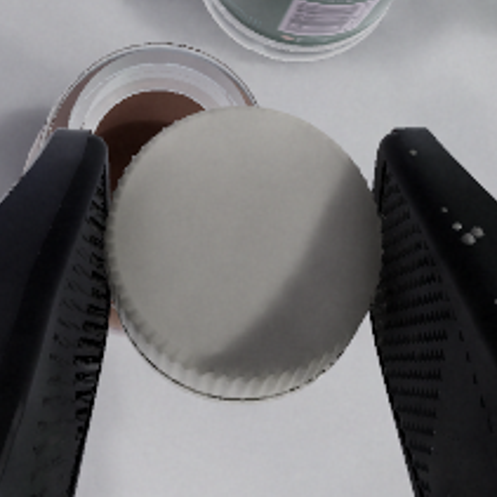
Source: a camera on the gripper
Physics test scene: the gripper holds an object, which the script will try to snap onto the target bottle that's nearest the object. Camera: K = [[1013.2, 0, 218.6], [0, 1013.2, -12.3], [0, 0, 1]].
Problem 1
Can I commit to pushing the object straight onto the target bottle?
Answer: No. Swing the object's tail end 4° right and 13° down in the image, pivoting on its bottom. Shift the object 0.98 cm left and 1.69 cm up in the image. Then push it straight on.

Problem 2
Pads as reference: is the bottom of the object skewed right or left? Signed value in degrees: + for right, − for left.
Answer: 0
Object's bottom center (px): (239, 268)
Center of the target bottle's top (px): (160, 139)
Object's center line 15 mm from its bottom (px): (243, 233)
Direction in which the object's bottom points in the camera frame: [-0.01, 0.50, 0.87]
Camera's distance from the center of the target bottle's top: 13.8 cm
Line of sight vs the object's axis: 15°
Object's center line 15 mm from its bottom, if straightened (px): (252, 264)
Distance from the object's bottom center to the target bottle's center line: 1.95 cm
